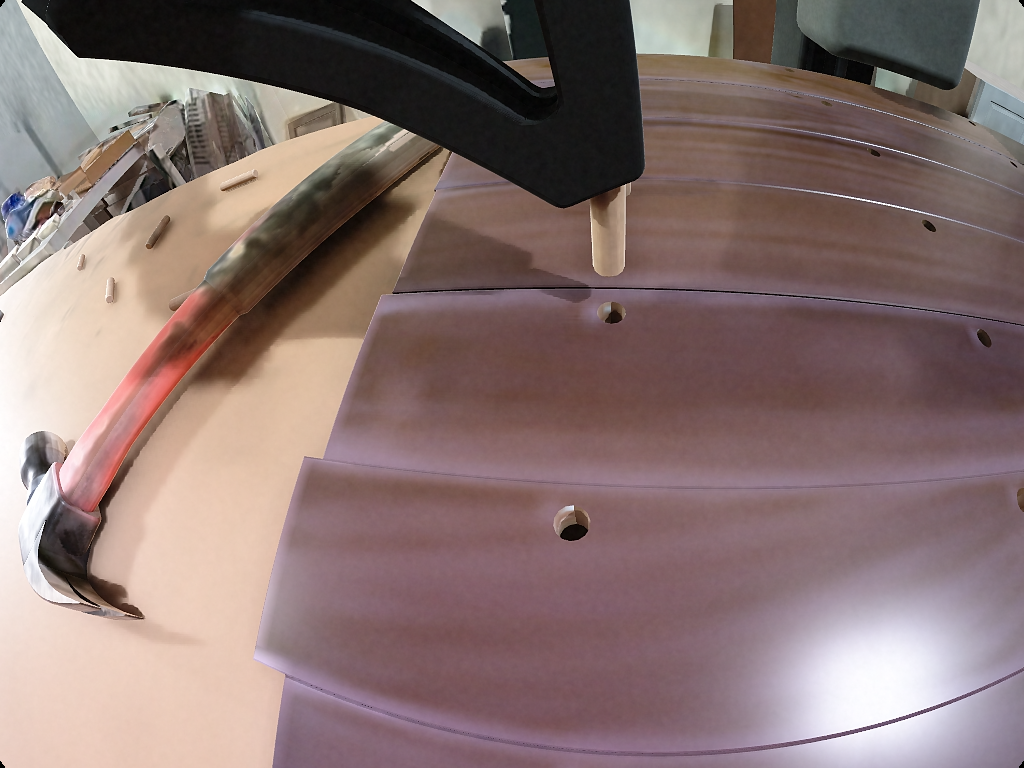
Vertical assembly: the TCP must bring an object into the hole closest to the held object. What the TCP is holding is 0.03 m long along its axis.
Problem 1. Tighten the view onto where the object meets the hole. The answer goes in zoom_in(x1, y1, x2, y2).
zoom_in(540, 180, 720, 360)
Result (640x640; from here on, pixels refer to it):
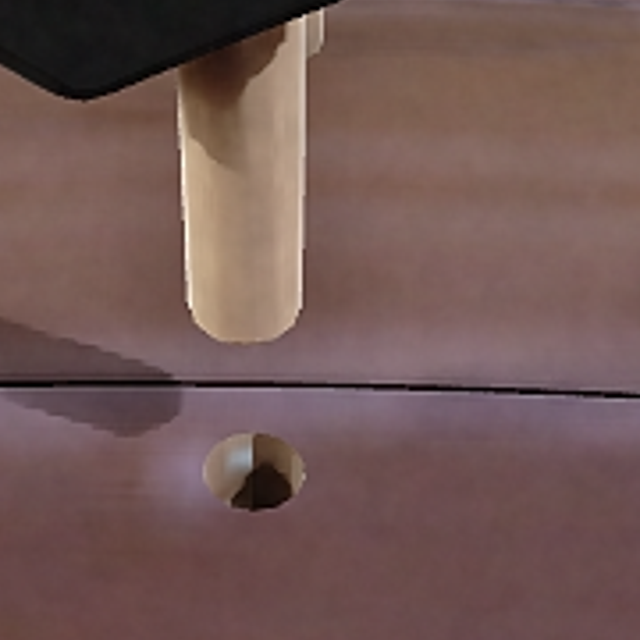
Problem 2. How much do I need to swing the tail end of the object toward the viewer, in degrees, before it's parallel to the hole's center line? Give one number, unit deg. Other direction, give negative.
4
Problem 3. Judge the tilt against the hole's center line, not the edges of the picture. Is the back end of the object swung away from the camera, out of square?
Yes
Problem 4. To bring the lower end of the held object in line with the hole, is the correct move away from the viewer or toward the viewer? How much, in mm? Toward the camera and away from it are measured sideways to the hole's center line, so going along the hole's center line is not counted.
3.2 mm toward
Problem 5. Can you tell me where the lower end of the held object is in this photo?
[244, 315]
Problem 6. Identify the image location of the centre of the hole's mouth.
[254, 470]
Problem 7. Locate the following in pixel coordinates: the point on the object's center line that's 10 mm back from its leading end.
[242, 151]
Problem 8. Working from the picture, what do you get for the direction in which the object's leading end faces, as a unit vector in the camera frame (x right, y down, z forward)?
[0.16, 0.57, 0.80]
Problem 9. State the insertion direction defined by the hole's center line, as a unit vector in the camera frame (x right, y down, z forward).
[0.18, 0.52, 0.84]
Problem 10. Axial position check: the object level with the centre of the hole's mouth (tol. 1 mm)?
No
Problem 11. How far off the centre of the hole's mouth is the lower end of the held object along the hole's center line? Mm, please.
8.4 mm
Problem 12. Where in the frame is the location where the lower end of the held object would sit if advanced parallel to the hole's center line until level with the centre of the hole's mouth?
[245, 426]
